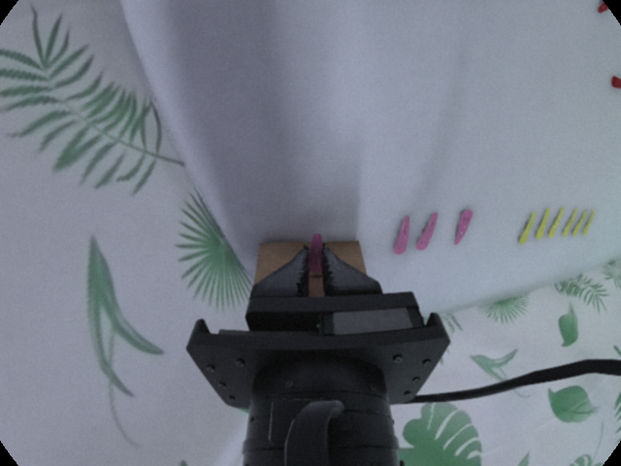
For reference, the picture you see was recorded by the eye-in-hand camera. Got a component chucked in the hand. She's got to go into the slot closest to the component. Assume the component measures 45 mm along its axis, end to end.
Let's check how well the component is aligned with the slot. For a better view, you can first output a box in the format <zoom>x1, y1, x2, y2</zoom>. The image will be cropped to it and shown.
<zoom>260, 210, 360, 310</zoom>
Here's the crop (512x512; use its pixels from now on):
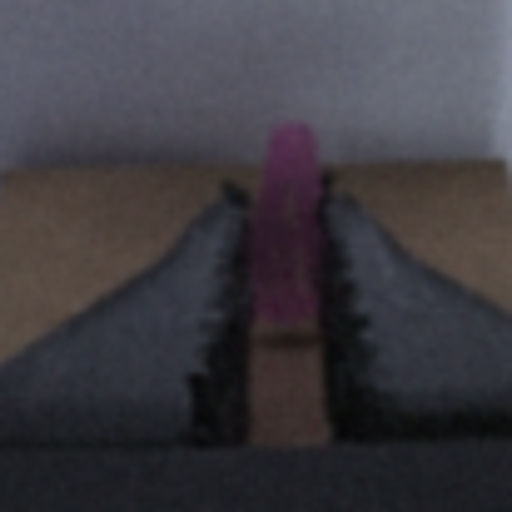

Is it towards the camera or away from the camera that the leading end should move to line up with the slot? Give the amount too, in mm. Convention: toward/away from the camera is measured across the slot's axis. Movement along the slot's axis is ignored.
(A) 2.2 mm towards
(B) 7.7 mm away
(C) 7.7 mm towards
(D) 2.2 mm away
D

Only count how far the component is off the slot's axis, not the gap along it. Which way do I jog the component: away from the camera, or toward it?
away

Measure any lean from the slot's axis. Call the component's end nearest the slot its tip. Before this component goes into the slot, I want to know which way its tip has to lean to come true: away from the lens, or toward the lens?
Toward the lens

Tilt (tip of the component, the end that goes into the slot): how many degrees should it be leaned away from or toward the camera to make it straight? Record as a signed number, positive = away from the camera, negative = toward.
-10°

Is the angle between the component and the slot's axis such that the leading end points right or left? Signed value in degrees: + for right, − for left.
-1
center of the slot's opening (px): [283, 342]
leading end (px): [283, 322]
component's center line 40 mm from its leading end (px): [292, 157]
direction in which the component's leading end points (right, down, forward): [-0.01, 0.64, 0.77]
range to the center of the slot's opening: 20.4 cm
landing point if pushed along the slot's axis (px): [283, 353]
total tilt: 10°
